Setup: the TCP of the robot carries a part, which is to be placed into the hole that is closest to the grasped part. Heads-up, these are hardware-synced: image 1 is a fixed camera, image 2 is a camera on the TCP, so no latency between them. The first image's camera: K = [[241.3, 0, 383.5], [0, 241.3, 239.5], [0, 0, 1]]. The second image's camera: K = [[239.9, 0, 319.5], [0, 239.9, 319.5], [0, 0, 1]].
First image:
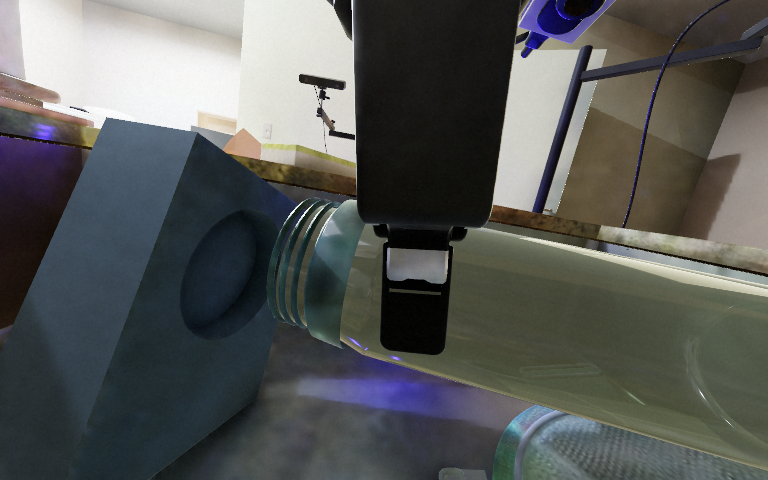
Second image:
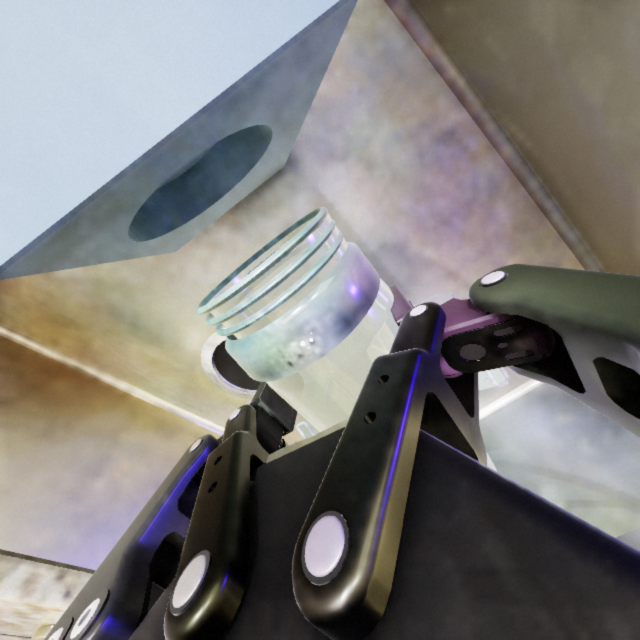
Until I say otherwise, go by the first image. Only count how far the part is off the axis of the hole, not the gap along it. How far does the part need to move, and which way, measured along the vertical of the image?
14.0 mm toward the bottom
